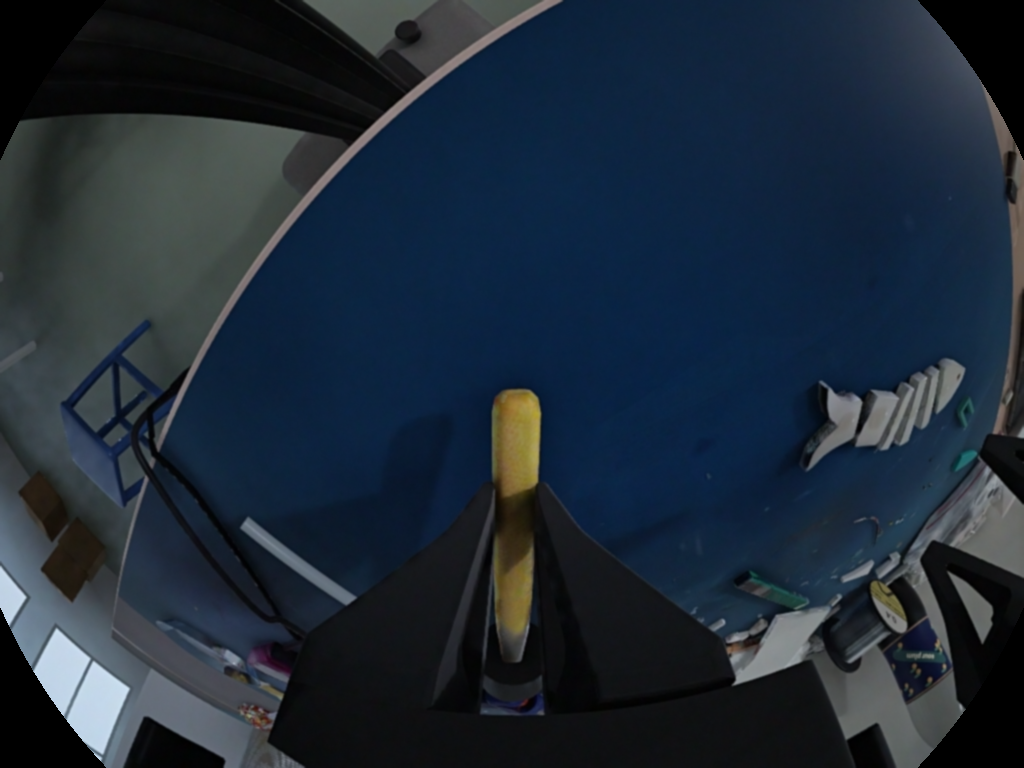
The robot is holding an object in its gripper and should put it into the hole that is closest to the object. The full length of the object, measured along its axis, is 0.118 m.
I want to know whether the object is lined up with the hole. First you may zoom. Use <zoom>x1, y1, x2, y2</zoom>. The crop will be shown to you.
<zoom>460, 600, 560, 700</zoom>
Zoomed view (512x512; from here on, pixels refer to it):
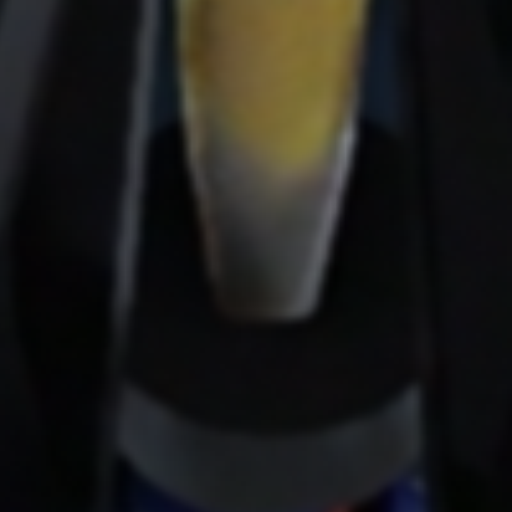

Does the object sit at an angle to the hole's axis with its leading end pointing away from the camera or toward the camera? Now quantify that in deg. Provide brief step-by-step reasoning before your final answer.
If it were straight, the object would be seen about 21° from end-on
It's seen about 33° from end-on
Its tail end leans 33 - 21 = 12° away from the camera, so its leading end points toward the camera
Final answer: Toward, 12°

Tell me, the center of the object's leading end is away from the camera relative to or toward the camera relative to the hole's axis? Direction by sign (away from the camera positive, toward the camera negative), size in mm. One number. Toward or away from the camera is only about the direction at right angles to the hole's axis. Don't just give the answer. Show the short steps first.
Leading end at (266, 301), hole at (274, 260)
Gap along the axis ≈ 1.6 mm
Pushed straight in, it lands at (266, 308)
Its miss has a component of 47.7 px toward the camera
Scale that way ≈ 10.3 px/mm
Offset = 47.7 / 10.3 = 4.6 mm
Final answer: -4.6
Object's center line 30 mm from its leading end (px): (269, 86)
